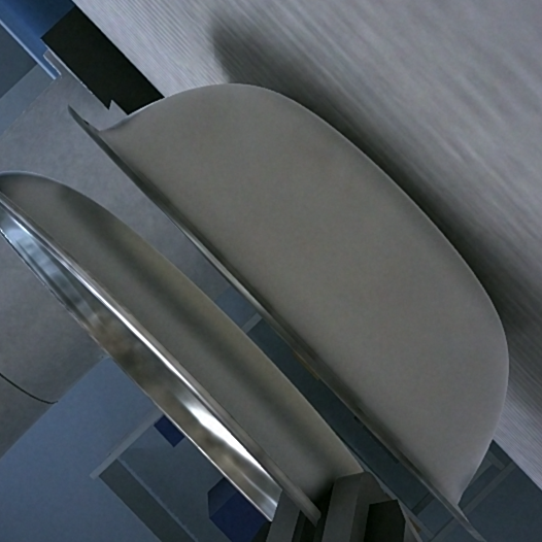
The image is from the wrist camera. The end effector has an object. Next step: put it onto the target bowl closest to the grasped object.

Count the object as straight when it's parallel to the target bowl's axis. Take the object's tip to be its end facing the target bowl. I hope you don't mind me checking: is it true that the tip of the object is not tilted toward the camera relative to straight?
Yes
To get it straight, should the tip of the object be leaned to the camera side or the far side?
Lean it 11° to the camera side.
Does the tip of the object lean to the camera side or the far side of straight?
It leans to the far side, by 11°.
